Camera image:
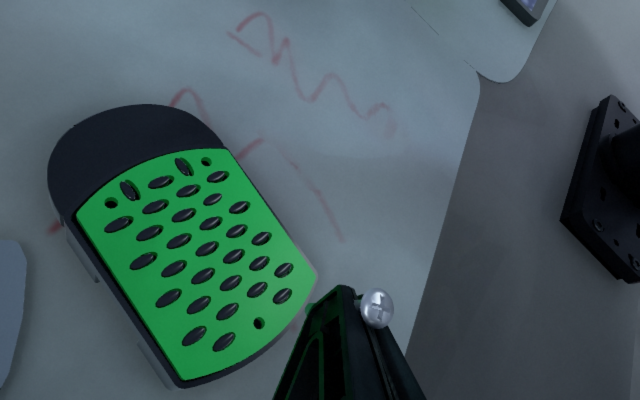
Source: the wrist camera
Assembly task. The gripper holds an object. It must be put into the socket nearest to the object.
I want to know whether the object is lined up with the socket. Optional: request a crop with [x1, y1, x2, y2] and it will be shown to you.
[200, 200, 390, 390]
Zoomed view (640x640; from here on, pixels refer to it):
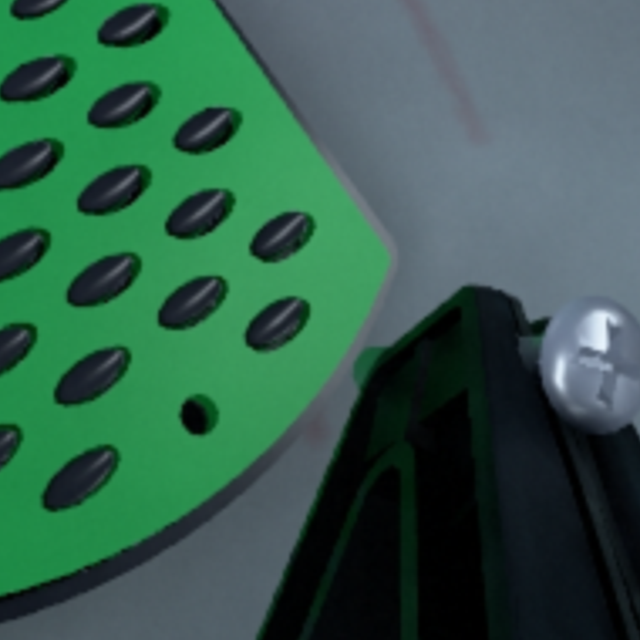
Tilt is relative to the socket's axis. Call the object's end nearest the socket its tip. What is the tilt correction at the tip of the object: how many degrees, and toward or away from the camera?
4° toward the camera
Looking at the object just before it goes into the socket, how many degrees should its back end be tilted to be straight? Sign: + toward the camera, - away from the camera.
-4°
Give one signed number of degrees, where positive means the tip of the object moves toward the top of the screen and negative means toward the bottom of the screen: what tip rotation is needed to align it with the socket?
-9
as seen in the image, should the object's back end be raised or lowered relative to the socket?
it should be raised.
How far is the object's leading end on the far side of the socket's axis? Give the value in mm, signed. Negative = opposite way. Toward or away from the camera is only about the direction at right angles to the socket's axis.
-4.0
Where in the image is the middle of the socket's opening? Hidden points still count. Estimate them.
[199, 414]
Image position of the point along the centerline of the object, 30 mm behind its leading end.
[601, 363]
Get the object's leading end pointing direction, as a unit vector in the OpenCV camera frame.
[-0.46, 0.24, 0.85]
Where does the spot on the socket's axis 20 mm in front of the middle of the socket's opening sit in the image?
[270, 379]
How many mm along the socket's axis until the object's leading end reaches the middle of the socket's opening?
46.9 mm
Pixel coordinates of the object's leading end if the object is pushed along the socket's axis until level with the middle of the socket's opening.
[177, 458]
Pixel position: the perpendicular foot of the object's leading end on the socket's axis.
[398, 315]
